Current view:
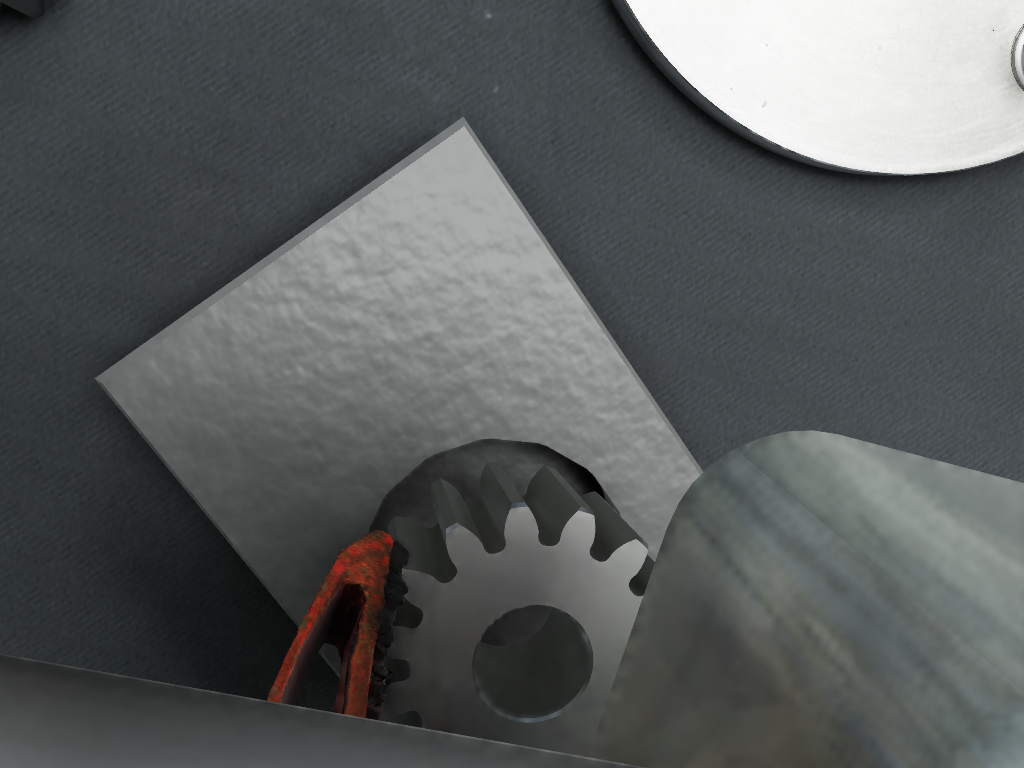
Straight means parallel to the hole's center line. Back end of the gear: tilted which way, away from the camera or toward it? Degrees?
Toward the camera, 1.9°
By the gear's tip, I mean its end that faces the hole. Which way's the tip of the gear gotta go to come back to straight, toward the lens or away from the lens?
Toward
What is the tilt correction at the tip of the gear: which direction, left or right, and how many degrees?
Right, 2.5°
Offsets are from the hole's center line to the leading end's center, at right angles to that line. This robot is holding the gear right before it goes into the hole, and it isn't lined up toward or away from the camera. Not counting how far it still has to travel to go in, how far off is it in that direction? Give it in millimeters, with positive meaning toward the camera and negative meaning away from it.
+3.0 mm
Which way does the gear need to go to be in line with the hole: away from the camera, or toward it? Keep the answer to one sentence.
It needs to go away from the camera.
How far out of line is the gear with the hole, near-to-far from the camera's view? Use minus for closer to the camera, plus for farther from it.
-3.0 mm
